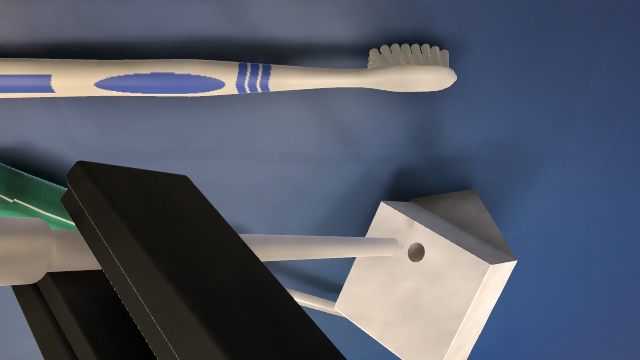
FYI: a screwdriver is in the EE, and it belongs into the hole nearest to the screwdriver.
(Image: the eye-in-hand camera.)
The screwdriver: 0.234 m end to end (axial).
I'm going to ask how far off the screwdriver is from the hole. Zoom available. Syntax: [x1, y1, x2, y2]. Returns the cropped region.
[340, 200, 440, 300]
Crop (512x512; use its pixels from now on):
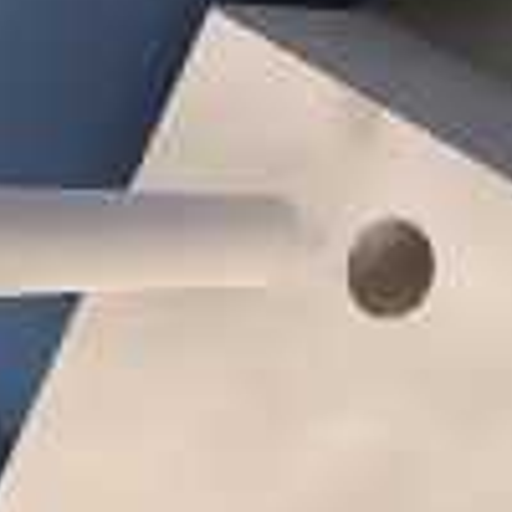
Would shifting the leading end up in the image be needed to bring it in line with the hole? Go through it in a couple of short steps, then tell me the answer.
Leading end at [317, 238], hole at [390, 268]
Gap along the axis ≈ 6.8 mm
Pushed straight in, it lands at [362, 235]
Its miss has a component of 35.8 px up in the image
Scale that way ≈ 14.28 px/mm
Offset = 35.8 / 14.28 = 2.5 mm
Answer: No
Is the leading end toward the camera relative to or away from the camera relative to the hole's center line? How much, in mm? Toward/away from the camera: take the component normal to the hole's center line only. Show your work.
Leading end at [317, 238], hole at [390, 268]
Gap along the axis ≈ 6.8 mm
Pushed straight in, it lands at [362, 235]
Its miss has a component of 23.6 px away from the camera
Scale that way ≈ 12.77 px/mm
Offset = 23.6 / 12.77 = 1.8 mm
Answer: 1.8 mm away
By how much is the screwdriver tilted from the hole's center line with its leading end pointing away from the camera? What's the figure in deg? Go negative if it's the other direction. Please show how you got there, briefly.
If it were straight, the screwdriver would be seen about 28° from end-on
It's seen about 22° from end-on
Its rear end leans 28 - 22 = 6° toward the camera, so its leading end points away from the camera
Answer: 6
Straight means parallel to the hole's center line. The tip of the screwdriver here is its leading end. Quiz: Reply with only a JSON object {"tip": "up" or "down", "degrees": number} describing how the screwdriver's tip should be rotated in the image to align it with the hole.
{"tip": "up", "degrees": 2}
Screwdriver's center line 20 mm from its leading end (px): [199, 238]
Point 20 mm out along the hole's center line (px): [251, 282]
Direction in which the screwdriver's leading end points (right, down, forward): [0.50, 0.10, 0.86]
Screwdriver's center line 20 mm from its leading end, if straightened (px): [169, 250]
